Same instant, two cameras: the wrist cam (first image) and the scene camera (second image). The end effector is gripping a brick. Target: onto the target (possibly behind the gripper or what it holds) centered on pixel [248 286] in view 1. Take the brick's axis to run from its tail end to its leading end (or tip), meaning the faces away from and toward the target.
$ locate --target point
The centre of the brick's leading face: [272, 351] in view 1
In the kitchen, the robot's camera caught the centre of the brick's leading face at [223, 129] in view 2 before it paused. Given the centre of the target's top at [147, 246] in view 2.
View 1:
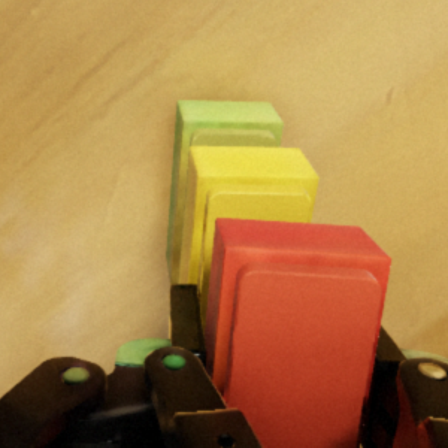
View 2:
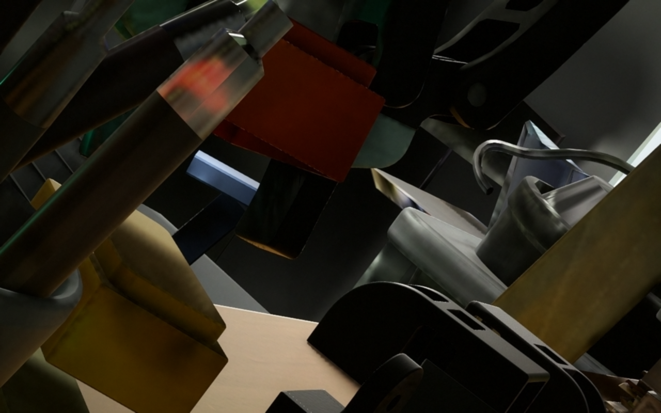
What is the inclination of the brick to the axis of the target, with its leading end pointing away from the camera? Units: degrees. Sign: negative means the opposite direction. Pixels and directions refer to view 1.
13
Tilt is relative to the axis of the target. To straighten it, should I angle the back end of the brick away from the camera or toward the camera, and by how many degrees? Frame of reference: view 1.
Away from the camera, 13 degrees
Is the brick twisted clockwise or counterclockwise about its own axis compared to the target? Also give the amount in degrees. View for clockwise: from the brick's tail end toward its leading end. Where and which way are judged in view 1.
1° clockwise
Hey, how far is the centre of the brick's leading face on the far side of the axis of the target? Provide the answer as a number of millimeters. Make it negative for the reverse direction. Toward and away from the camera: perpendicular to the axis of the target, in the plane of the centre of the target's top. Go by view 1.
-3
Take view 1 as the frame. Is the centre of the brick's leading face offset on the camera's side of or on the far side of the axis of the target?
Camera's side
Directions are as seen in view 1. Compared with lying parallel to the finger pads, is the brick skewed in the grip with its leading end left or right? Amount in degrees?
1° right
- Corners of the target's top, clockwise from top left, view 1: [208, 191], [314, 193], [282, 368], [190, 367]
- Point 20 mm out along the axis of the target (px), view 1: [264, 335]
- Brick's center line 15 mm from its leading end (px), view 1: [284, 387]
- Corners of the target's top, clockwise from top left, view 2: [70, 168], [168, 229], [232, 331], [123, 265]
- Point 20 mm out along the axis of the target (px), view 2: [203, 169]
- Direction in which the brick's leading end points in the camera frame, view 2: [-0.46, 0.89, -0.05]
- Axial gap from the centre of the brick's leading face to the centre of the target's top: 29 mm
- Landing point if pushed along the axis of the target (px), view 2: [142, 239]
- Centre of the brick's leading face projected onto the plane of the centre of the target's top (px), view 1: [248, 277]
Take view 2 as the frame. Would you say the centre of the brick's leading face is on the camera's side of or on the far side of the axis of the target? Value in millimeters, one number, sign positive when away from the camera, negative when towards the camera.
3
